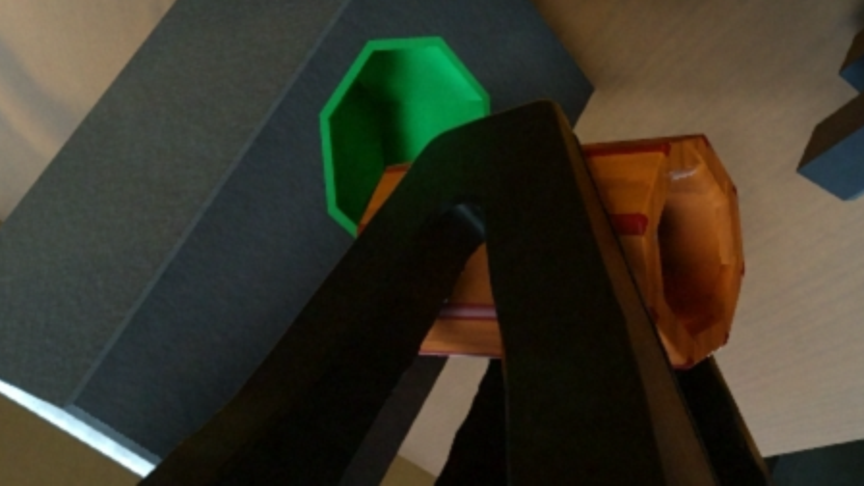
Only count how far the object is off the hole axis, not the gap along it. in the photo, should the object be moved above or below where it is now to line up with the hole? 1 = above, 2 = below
1
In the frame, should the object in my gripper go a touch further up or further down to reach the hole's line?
up
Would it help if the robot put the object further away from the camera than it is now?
Yes
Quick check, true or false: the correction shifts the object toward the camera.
False
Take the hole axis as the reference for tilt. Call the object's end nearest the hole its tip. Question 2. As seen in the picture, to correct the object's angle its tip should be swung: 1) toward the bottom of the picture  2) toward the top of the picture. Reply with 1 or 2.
2
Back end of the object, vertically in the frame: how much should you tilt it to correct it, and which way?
6.3°, down
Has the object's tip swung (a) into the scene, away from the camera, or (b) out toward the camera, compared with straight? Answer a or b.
b
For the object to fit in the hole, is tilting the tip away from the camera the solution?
Yes
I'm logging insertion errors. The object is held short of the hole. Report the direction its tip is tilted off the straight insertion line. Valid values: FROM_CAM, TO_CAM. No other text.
TO_CAM
